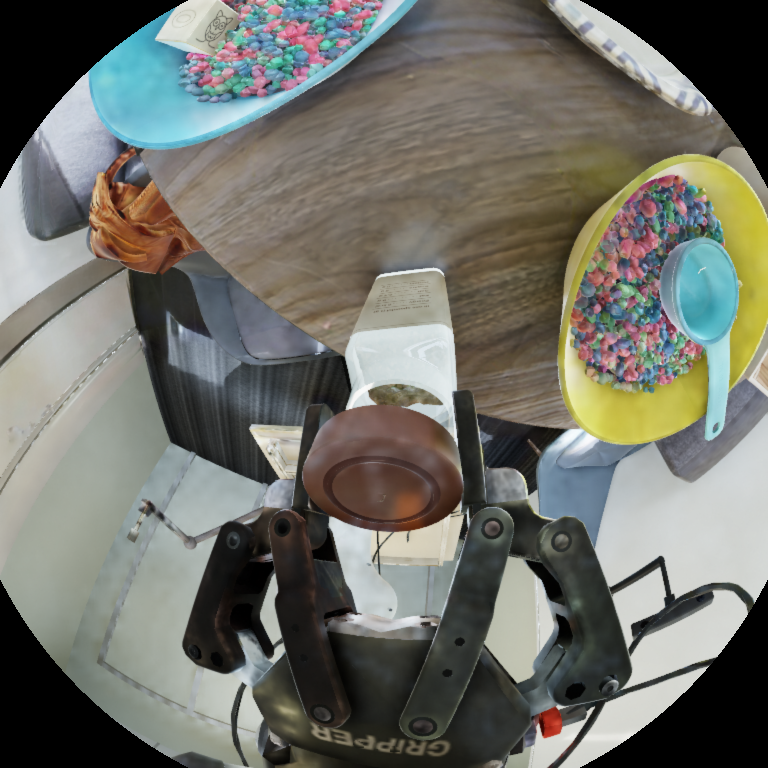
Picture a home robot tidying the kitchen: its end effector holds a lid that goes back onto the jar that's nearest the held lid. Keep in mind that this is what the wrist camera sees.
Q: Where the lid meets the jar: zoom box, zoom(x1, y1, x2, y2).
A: zoom(290, 300, 550, 560)
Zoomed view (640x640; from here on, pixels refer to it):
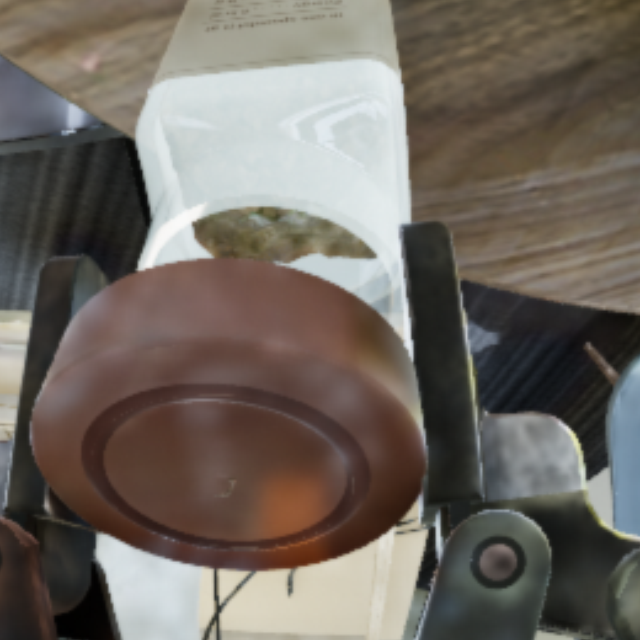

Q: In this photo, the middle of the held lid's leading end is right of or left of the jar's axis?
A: left

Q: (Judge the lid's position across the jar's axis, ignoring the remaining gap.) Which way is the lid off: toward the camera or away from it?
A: Toward the camera, 2.0 mm.

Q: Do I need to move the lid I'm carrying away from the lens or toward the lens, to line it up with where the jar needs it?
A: I need to move it away from the lens.

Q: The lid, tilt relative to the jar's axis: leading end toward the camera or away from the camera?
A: away

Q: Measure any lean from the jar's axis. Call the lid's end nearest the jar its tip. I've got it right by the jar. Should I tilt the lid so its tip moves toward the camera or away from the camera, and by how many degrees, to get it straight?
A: Tip toward the camera, 7°
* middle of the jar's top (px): (269, 300)
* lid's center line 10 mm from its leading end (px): (225, 464)
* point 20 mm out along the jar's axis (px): (255, 418)
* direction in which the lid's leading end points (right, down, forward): [0.10, -0.55, 0.83]
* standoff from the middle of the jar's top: 18.9 mm
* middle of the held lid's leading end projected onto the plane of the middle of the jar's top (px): (250, 288)
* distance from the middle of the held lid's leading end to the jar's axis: 3.5 mm
